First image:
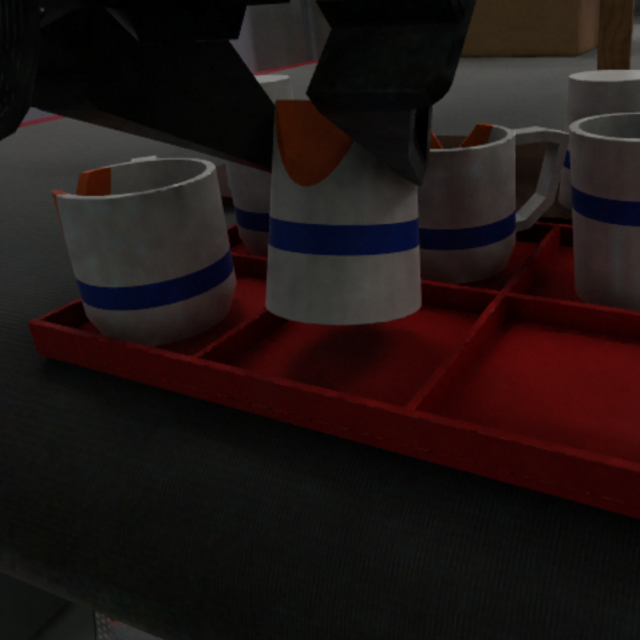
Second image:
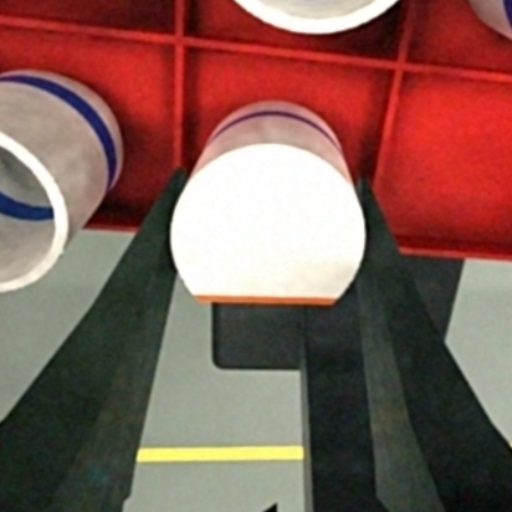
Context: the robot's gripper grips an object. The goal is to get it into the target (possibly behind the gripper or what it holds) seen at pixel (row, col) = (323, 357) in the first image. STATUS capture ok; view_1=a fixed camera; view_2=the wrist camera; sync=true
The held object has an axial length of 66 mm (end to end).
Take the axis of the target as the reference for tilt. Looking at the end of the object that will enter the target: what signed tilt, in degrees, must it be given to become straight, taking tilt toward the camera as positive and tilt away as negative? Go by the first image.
-11°
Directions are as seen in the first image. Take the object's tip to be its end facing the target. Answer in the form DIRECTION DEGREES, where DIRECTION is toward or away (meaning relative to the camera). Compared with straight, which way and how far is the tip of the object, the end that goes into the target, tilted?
toward 11
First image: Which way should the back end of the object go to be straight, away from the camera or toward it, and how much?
Toward the camera, 11 degrees.
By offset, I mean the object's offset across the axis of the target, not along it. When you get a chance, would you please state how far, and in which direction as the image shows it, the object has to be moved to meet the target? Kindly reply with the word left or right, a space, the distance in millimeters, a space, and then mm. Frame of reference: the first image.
right 3.7 mm
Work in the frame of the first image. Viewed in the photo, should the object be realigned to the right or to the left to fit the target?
Right
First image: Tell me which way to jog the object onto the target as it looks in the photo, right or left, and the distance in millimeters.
Right, 3.7 millimeters
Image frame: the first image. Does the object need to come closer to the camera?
No.
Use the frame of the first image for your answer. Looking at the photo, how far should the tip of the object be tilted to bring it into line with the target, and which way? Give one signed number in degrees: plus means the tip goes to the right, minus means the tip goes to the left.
7°
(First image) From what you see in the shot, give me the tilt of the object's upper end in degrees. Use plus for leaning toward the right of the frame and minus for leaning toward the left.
7°
